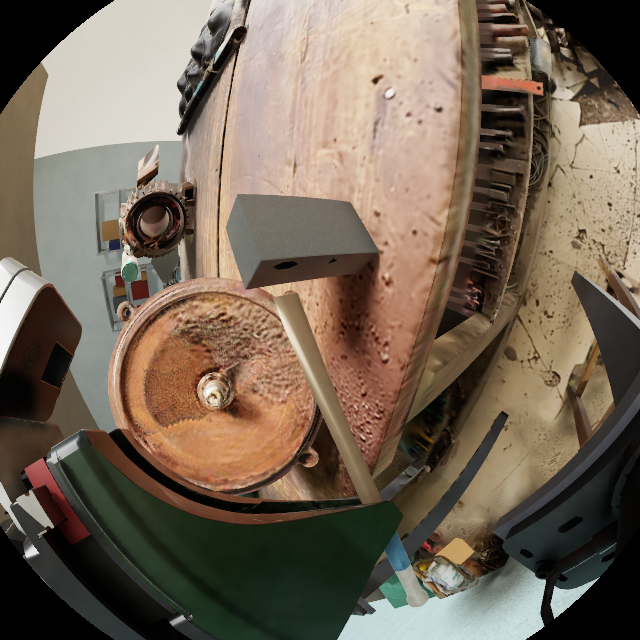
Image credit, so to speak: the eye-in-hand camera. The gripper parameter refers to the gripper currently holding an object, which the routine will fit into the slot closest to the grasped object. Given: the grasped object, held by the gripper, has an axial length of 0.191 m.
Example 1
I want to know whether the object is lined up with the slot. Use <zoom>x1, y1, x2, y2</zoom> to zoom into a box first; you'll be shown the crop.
<zoom>190, 240, 330, 380</zoom>
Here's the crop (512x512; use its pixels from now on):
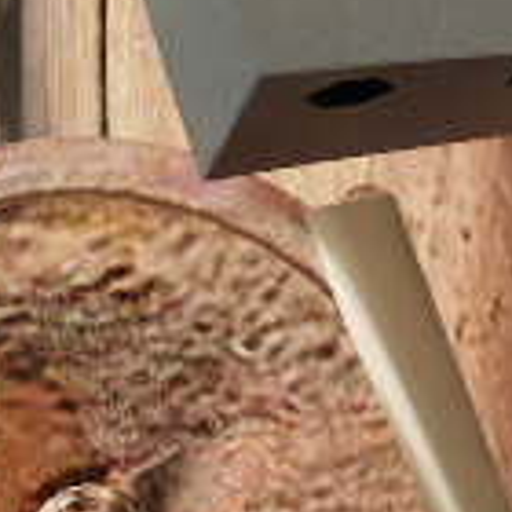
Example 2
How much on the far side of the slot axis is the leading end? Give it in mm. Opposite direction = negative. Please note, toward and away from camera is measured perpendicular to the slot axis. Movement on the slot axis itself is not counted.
+2.0
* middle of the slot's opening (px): (350, 93)
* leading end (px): (348, 201)
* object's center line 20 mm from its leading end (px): (407, 350)
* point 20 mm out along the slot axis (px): (408, 233)
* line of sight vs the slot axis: 64 degrees
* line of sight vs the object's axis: 71 degrees
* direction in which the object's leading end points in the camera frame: [-0.38, -0.90, 0.20]
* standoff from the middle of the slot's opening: 12.7 mm
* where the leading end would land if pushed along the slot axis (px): (313, 115)
